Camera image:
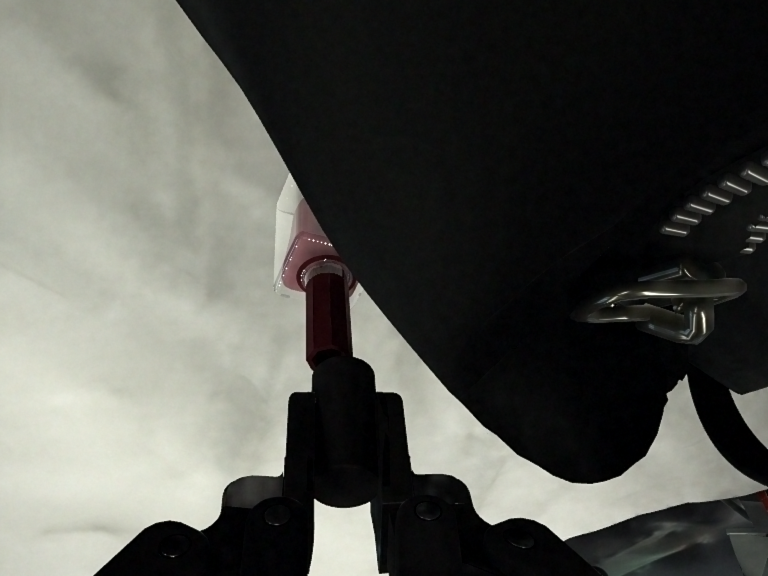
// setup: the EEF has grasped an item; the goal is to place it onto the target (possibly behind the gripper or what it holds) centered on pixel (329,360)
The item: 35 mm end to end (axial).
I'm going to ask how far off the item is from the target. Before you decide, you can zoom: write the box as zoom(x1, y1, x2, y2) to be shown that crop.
zoom(240, 290, 490, 540)
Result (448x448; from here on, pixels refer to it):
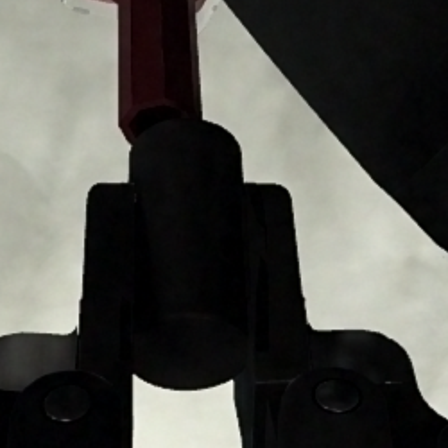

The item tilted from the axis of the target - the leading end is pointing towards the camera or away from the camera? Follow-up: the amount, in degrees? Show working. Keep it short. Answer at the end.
If it were straight, the item would be seen about 53° from end-on
It's seen about 47° from end-on
Its tail end leans 53 - 47 = 6° towards the camera, so its leading end points away from the camera
=> Away, 6°

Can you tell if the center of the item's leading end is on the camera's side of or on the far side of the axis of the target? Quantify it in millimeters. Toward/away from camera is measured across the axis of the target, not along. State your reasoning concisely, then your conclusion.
Leading end at [185, 156], target at [160, 125]
Gap along the axis ≈ 4.4 mm
Pushed straight on, it lands at [184, 133]
Its miss has a component of 8.7 px away from the camera
Scale that way ≈ 4.16 px/mm
Offset = 8.7 / 4.16 = 2.1 mm
=> Far side, 2.1 mm

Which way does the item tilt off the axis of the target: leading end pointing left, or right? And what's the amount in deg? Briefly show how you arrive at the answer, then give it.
Leading end at [185, 156]
30 mm back along its center line: [188, 325]
If it were straight, that would be at [194, 337]
The difference has a component of 5.8 px left
At about 7.63 px/mm, that's 5.8 / 7.63 = 0.8 mm
Its tail end leans asin(0.8 / 30) = 2° that way, so its leading end points right
=> Right, 2°

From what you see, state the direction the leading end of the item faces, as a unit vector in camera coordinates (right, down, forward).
[-0.06, -0.64, 0.77]

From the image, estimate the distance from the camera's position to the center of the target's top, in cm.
18.7 cm

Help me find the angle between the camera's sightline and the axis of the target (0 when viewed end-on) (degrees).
51°
